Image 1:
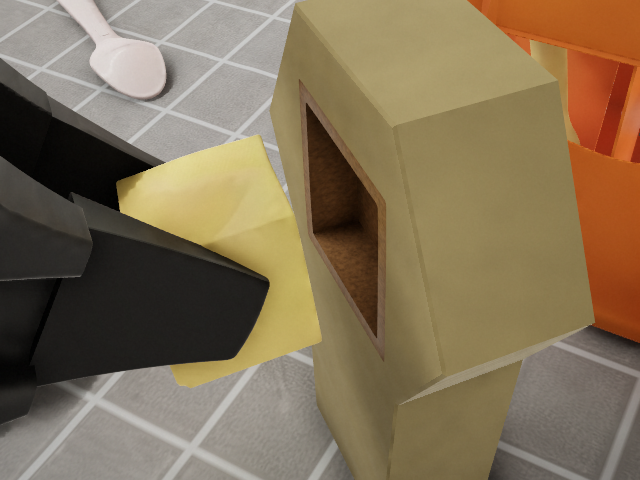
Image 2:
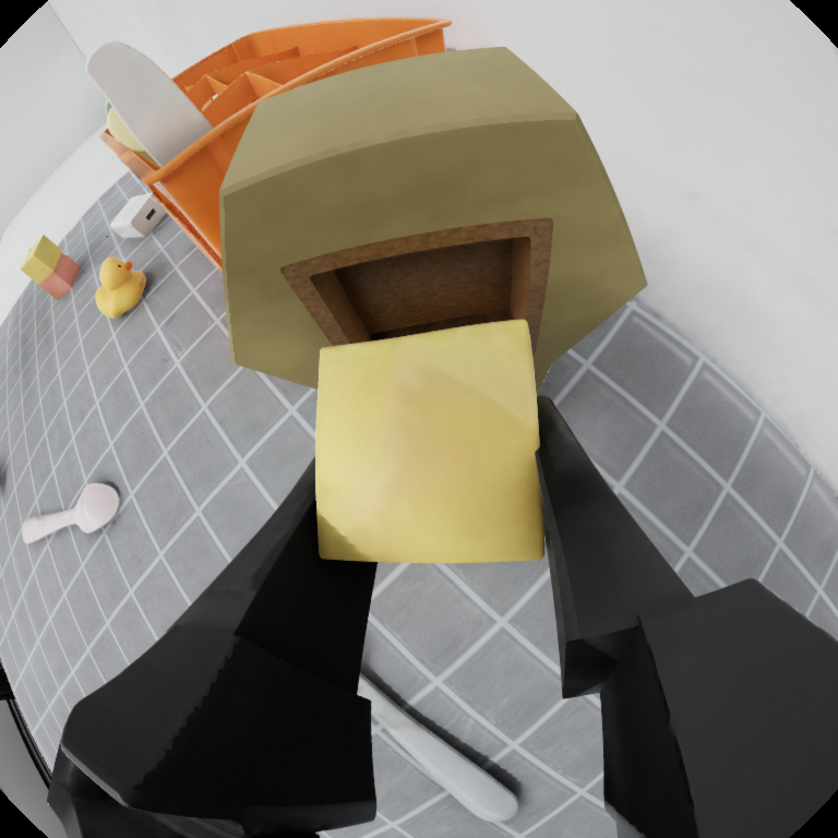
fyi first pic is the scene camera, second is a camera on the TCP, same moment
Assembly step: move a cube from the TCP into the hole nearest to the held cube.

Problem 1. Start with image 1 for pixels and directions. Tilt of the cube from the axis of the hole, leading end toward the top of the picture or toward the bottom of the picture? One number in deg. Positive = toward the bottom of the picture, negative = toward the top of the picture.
-1

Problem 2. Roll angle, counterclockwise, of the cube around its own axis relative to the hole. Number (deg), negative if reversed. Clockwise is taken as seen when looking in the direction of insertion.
7

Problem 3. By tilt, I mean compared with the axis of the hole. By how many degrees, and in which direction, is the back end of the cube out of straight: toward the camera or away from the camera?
10°, away from the camera
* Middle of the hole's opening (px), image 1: [341, 220]
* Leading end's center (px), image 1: [294, 234]
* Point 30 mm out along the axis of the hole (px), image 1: [216, 258]
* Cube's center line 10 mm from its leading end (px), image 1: [251, 247]
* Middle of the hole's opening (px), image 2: [436, 316]
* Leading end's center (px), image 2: [442, 365]
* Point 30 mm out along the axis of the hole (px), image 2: [460, 456]
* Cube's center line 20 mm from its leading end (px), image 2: [448, 468]
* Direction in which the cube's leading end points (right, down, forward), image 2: [-0.03, -0.98, 0.20]
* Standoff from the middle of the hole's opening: 11 mm
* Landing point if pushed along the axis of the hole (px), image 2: [434, 317]
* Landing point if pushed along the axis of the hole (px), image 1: [340, 220]
